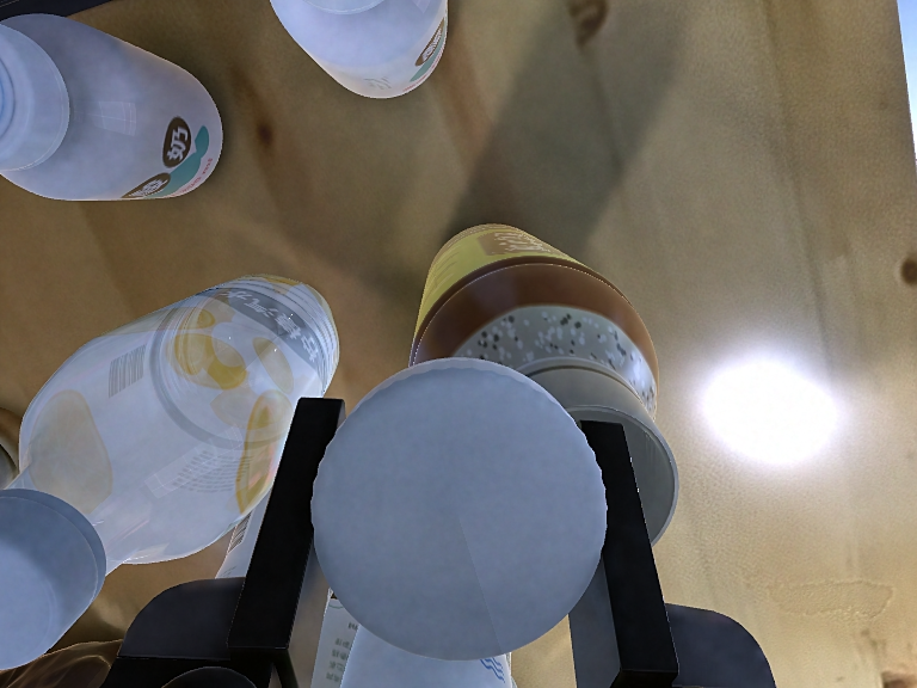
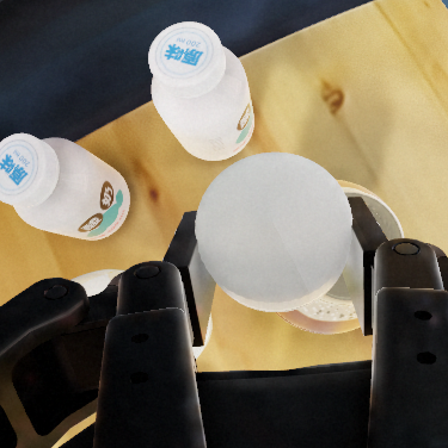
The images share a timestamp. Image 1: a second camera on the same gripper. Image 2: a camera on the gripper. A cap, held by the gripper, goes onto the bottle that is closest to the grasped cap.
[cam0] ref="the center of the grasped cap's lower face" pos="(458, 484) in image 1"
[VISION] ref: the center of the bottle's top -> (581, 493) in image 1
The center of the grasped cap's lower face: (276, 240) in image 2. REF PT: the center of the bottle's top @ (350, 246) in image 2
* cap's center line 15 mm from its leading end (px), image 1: (459, 517)
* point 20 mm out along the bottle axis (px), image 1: (613, 567)
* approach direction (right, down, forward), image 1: [-0.02, -0.25, 0.97]
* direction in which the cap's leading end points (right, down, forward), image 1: [-0.01, -0.05, 1.00]
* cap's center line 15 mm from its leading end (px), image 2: (272, 223)
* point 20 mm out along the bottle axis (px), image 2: (361, 240)
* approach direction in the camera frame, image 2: [0.06, 0.12, 0.99]
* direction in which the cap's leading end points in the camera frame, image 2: [0.10, 0.31, 0.94]
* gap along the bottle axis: 5.3 mm
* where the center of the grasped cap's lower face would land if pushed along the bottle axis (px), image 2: (276, 242)
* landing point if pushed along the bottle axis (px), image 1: (457, 469)

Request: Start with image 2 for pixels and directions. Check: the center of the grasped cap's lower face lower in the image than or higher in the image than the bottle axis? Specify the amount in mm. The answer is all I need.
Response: higher, 1.3 mm

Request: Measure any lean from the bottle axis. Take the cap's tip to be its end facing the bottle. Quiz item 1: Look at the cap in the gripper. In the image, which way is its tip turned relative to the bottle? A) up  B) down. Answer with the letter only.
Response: B

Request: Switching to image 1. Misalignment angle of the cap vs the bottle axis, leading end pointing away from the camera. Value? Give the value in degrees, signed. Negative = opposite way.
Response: +11

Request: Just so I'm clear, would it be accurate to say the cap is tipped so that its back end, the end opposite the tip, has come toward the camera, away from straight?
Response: Yes
